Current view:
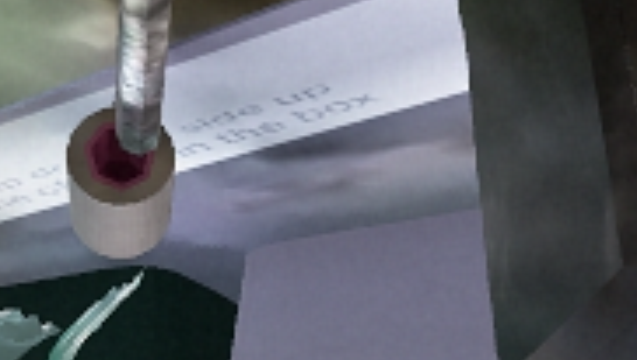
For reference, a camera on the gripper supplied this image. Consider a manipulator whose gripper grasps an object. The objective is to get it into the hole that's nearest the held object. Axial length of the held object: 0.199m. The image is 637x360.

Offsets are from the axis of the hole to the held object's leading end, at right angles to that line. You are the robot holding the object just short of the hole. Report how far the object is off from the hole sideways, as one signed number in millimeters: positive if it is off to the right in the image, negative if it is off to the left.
+2.5 mm
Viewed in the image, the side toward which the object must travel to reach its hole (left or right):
Left
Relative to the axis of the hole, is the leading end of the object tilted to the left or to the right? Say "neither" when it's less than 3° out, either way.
neither
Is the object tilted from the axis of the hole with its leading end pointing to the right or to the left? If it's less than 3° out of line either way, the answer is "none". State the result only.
none
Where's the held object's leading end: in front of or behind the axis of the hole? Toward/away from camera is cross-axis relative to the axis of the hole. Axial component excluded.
in front
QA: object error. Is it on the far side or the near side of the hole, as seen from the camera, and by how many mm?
Near side, 1.9 mm
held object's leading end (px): (138, 135)
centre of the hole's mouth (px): (120, 154)
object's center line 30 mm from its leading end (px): (143, 30)
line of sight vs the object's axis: 26°
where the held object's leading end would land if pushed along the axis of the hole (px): (137, 166)
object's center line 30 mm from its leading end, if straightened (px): (140, 32)
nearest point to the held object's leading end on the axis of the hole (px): (120, 122)
